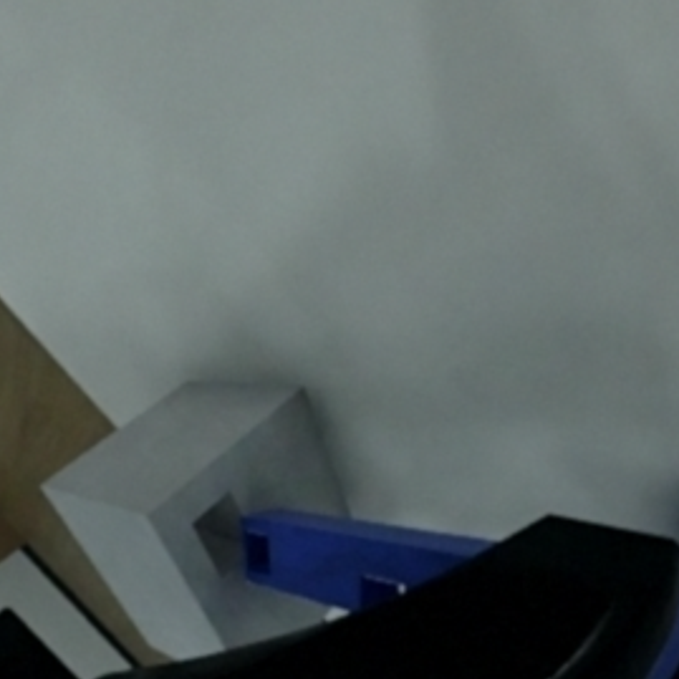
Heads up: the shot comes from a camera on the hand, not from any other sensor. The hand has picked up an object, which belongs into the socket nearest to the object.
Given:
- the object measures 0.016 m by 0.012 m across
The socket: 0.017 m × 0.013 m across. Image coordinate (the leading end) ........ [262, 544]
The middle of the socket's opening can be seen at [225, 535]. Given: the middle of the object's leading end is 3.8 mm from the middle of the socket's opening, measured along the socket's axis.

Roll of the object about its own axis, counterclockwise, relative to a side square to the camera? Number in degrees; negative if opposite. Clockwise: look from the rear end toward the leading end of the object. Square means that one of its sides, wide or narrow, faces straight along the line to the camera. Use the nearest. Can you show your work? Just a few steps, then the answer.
Across its leading end, its midline runs from [260, 511] to [264, 575]
Square to the camera, that would run from [269, 511] to [255, 576]
So it's rolled about 21° counterclockwise
Answer: 21
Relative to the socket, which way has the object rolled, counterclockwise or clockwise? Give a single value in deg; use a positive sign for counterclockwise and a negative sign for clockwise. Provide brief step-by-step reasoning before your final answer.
Across its leading end, its midline runs from [260, 511] to [264, 575]
Matched to the socket, that would run from [247, 517] to [276, 569]
So it's rolled about 27° clockwise
Answer: -27
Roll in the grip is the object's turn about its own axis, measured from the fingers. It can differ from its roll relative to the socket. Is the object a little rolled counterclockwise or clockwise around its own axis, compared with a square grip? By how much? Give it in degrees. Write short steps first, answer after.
Across its leading end, its midline runs from [260, 511] to [264, 575]
Square in the fingers, that would run from [248, 517] to [276, 569]
So it's rolled about 27° clockwise
Answer: 27 degrees clockwise
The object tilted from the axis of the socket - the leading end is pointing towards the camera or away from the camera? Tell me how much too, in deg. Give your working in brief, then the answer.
If it were straight, the object would be seen about 44° from end-on
It's seen about 38° from end-on
Its rear end leans 44 - 38 = 6° towards the camera, so its leading end points away from the camera
Answer: 6 degrees away
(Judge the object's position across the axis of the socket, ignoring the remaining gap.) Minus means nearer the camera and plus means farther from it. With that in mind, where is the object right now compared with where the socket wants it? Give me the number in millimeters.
+8.7 mm
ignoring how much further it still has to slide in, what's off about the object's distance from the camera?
it's too far
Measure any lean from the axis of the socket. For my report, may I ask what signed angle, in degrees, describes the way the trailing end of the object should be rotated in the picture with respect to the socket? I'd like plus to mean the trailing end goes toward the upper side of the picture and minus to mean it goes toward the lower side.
-2°
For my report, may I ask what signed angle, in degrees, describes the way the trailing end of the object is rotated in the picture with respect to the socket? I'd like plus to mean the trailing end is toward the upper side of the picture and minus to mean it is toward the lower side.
+2°
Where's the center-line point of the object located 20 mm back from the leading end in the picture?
[317, 556]
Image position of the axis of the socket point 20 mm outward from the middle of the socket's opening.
[285, 551]
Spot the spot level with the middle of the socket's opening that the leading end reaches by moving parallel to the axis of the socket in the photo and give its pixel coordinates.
[252, 541]
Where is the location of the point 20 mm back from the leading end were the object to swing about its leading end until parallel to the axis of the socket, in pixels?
[323, 561]
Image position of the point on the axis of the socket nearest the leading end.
[236, 538]
